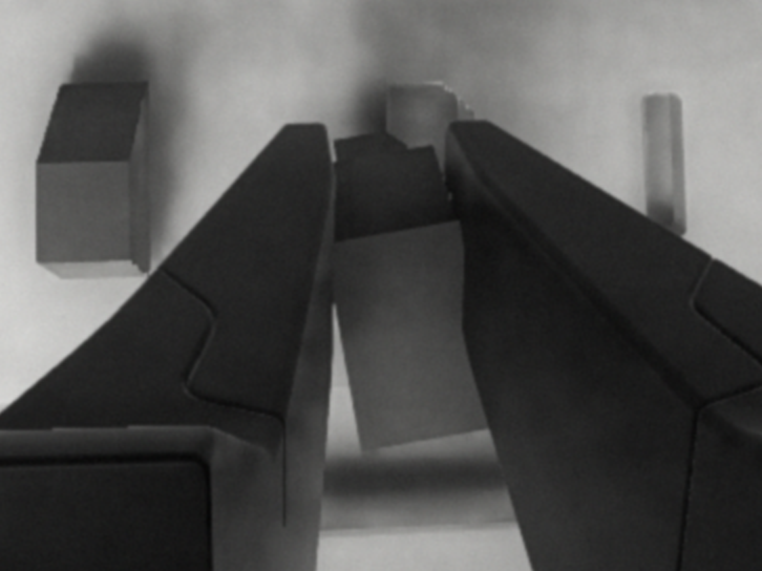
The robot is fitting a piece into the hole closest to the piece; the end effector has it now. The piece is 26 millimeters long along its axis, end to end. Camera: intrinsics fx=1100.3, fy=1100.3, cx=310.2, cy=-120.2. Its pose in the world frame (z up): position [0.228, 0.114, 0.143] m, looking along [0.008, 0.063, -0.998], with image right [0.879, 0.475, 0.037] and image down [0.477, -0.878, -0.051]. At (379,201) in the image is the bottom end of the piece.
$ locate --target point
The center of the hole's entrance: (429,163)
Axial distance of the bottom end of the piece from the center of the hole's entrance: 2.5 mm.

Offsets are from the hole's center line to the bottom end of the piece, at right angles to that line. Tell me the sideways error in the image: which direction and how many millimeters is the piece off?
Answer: Left, 6.0 mm
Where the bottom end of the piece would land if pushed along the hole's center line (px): (377,196)

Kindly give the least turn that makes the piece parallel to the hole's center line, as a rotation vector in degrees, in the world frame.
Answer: [-12, -7, 0]
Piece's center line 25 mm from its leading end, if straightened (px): (407,267)

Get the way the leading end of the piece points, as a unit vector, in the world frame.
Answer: [-0.12, 0.21, -0.97]

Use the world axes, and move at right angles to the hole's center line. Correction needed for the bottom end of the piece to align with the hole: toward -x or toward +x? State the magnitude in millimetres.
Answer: +x, 3.5 mm

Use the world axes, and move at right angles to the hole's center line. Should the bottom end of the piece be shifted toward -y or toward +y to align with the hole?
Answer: +y

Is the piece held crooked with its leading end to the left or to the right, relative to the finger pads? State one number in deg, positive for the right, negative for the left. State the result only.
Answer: 0
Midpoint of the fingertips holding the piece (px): (370,174)

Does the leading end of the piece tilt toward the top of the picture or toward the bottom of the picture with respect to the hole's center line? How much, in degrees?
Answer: Up, 14°

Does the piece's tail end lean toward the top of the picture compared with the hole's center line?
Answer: No

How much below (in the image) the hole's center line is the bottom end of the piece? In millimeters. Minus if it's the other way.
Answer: 3.7
